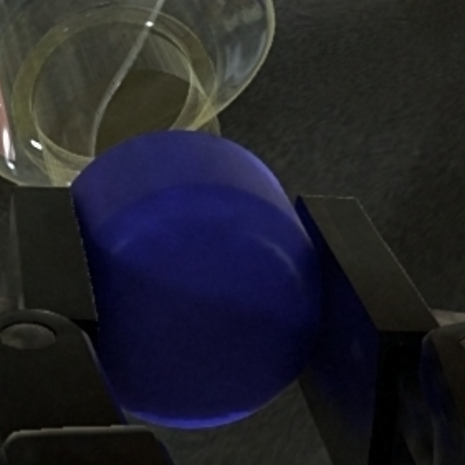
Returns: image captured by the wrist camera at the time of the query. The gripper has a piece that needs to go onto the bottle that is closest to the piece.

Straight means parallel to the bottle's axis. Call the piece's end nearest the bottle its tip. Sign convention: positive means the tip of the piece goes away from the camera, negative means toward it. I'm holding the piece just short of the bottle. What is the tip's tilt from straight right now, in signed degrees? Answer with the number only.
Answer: 9
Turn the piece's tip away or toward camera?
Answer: toward
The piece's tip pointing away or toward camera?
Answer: away
